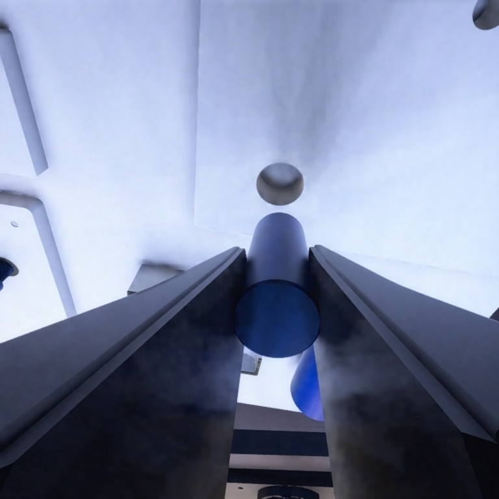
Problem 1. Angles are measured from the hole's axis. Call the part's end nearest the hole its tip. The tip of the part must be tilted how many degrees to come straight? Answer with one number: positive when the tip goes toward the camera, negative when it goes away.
+19°
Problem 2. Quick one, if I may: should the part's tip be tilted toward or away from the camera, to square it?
Toward
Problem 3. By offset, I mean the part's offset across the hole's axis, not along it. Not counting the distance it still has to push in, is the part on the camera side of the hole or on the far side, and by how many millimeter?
On the far side, 6 mm.
